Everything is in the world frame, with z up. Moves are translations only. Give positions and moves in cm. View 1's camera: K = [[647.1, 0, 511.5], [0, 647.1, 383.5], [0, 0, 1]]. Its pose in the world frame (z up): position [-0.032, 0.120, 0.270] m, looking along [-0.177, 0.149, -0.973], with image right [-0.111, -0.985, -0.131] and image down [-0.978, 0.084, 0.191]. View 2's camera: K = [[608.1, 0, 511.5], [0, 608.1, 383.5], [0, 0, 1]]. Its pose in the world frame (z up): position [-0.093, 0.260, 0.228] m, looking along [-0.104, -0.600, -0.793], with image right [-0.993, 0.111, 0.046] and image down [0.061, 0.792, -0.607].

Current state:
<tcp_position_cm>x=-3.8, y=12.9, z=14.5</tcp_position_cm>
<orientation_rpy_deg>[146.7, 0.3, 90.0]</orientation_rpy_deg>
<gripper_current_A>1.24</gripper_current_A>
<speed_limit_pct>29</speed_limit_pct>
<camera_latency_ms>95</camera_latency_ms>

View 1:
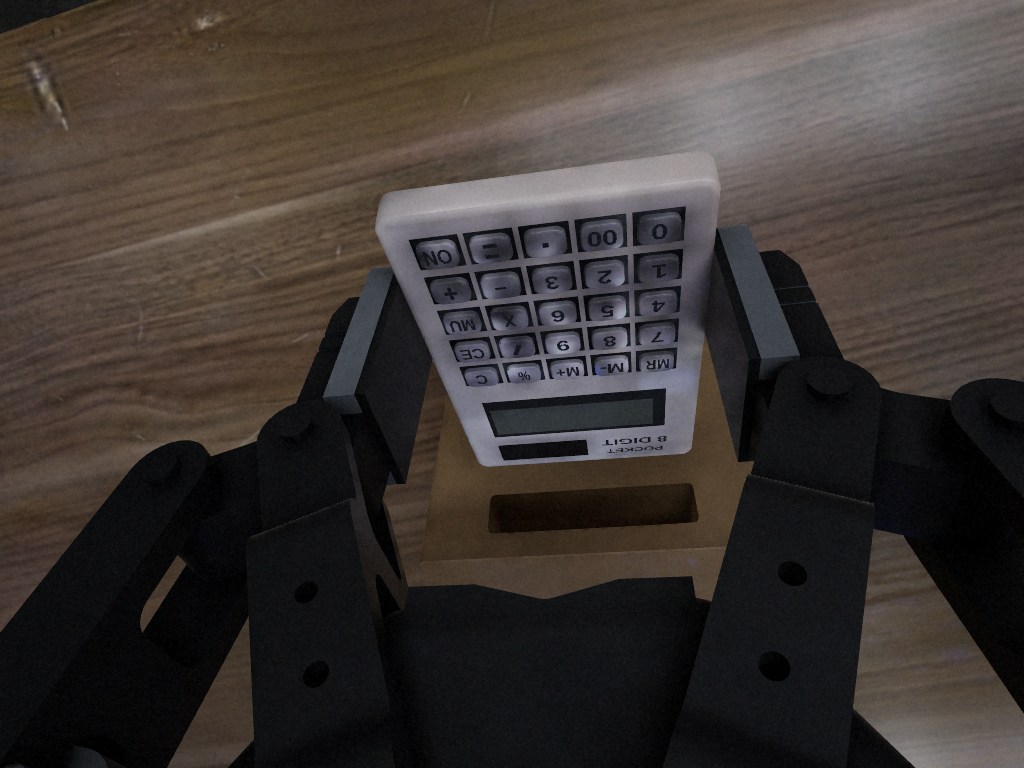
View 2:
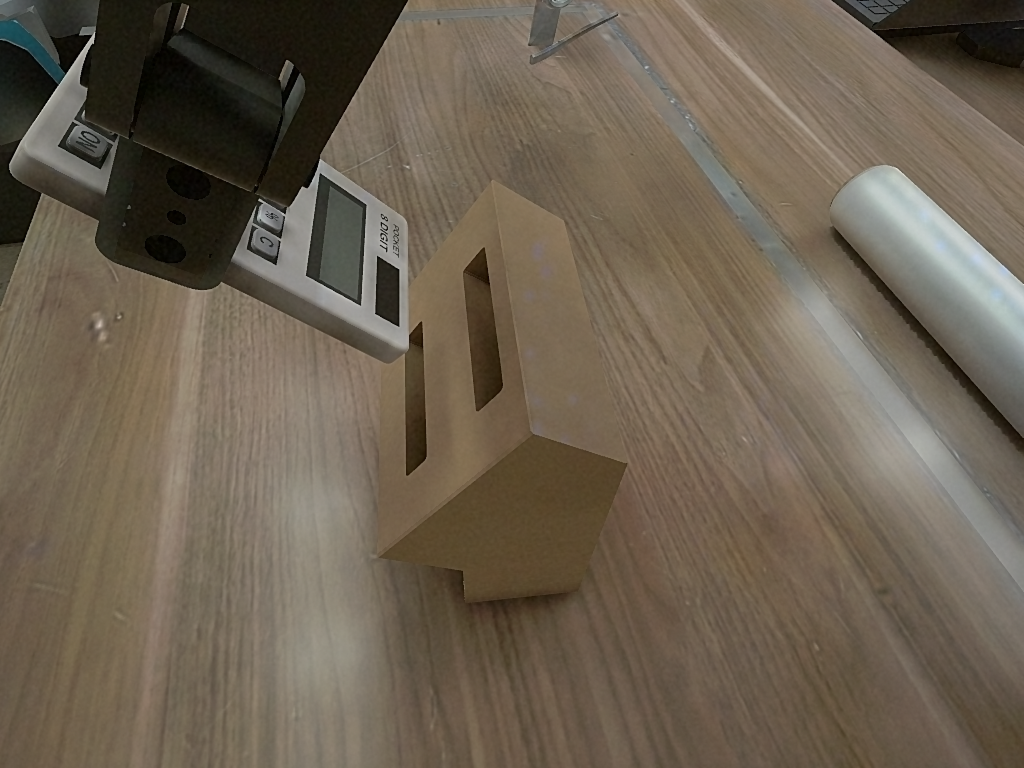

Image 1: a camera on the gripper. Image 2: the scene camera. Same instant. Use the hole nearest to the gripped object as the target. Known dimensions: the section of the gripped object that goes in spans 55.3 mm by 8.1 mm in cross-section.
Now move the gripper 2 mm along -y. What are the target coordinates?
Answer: x=-3.8, y=12.7, z=14.5
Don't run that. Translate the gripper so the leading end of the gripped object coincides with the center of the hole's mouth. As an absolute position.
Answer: x=-6.1, y=12.9, z=12.9
